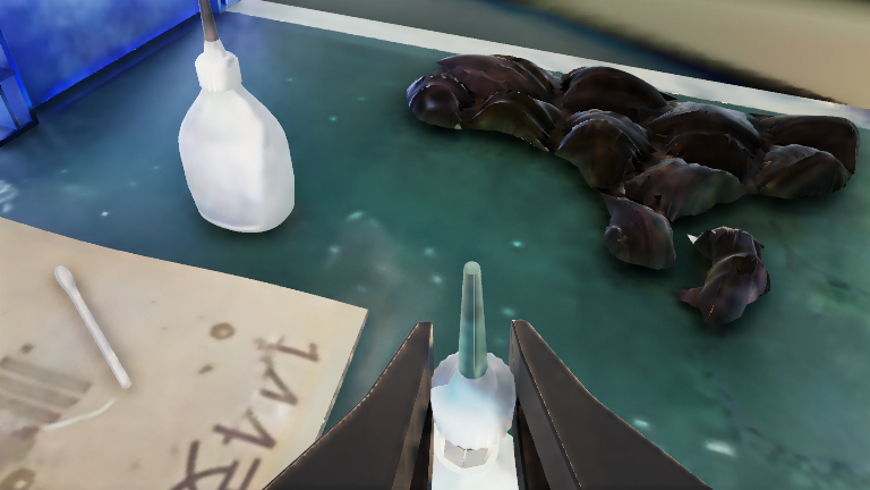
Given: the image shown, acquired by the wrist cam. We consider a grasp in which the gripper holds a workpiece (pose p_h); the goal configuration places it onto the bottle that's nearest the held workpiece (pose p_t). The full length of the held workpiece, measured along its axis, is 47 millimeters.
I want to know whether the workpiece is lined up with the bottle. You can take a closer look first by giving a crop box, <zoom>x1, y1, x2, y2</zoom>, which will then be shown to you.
<zoom>320, 170, 640, 490</zoom>
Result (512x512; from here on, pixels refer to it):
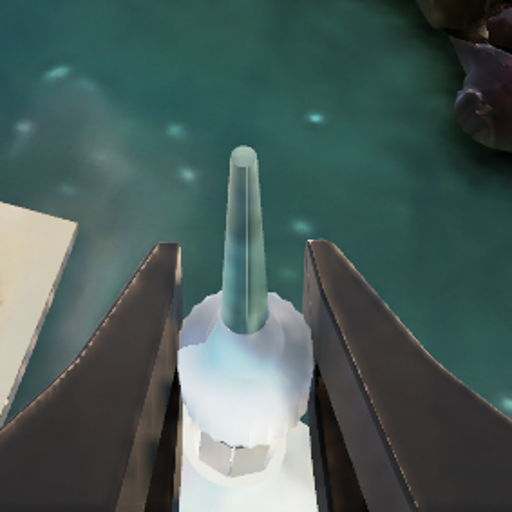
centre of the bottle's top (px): [239, 405]
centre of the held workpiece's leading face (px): [245, 382]
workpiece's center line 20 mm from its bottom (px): [244, 305]
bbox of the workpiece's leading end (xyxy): [178, 321, 311, 449]
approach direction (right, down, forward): [-0.05, 0.73, 0.68]
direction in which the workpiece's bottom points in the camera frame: [0.05, 0.62, 0.78]
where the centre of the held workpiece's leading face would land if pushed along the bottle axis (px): [238, 422]
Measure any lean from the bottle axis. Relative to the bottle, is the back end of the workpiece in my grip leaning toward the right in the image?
No
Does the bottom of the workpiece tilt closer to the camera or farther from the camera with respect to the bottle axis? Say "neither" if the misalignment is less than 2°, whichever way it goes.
farther
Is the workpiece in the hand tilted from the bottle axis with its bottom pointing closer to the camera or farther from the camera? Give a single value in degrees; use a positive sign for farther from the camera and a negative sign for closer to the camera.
9
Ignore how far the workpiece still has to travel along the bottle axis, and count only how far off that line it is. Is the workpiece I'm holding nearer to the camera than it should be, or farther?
It's nearer than it should be.
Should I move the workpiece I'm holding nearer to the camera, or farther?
I should move it farther.
